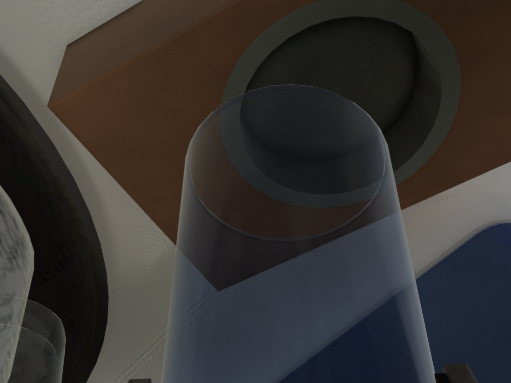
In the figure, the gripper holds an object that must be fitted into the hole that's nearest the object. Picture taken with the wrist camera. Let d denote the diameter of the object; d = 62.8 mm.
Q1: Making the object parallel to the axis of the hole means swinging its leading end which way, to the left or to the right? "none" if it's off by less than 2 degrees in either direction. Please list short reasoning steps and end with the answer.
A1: Leading end at (286, 170)
50 mm back along its center line: (292, 298)
If it were straight, that would be at (320, 293)
The difference has a component of 27.6 px to the left
At about 4.08 px/mm, that's 27.6 / 4.08 = 6.8 mm
Its back end leans asin(6.8 / 50) = 8° that way, so its leading end points to the right
Answer: left

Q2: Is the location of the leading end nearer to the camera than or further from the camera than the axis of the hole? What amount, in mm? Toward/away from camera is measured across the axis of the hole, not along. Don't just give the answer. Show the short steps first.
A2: Leading end at (286, 170), hole at (341, 115)
Gap along the axis ≈ 9.3 mm
Pushed straight in, it lands at (282, 153)
Its miss has a component of 15.0 px further from the camera
Scale that way ≈ 2.54 px/mm
Offset = 15.0 / 2.54 = 5.9 mm
Answer: further, 5.9 mm

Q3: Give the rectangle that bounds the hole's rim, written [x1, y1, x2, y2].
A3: [240, 17, 440, 194]

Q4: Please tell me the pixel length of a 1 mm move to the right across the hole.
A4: 3.2

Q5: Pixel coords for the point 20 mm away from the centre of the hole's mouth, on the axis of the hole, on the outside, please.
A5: (357, 152)

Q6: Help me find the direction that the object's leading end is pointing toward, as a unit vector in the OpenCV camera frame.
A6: [0.01, -0.66, 0.75]
